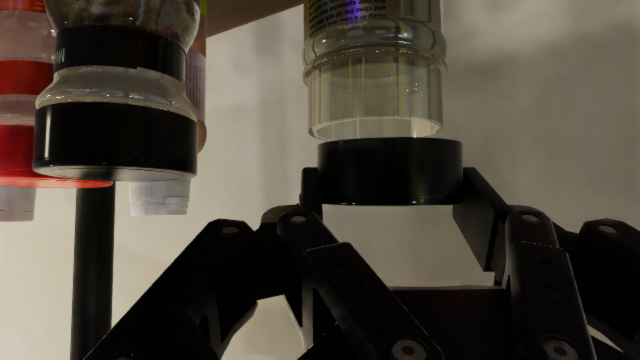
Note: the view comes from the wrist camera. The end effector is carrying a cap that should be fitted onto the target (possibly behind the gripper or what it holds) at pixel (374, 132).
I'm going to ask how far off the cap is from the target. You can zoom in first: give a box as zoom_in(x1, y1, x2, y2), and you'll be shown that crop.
zoom_in(250, 0, 490, 240)
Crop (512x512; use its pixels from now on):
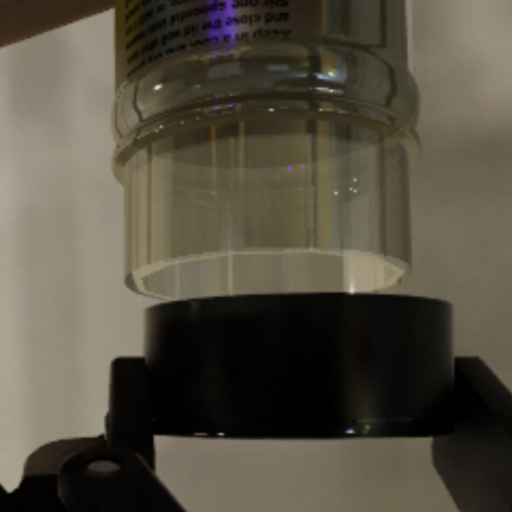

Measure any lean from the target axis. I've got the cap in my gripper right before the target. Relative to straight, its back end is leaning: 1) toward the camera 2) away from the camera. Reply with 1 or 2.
2

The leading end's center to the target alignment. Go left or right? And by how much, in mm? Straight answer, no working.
left, 4.9 mm

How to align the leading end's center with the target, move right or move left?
left

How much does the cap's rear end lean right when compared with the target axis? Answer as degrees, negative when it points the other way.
-1.0

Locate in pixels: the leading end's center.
(294, 309)

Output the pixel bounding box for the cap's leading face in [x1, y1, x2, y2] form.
[142, 292, 453, 322]

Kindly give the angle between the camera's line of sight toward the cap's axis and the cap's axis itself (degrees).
84.6°

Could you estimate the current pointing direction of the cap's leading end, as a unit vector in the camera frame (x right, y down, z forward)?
[0.00, -1.00, 0.02]

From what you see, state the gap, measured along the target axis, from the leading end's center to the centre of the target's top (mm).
5.1 mm

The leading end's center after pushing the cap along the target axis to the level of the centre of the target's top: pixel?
(293, 281)
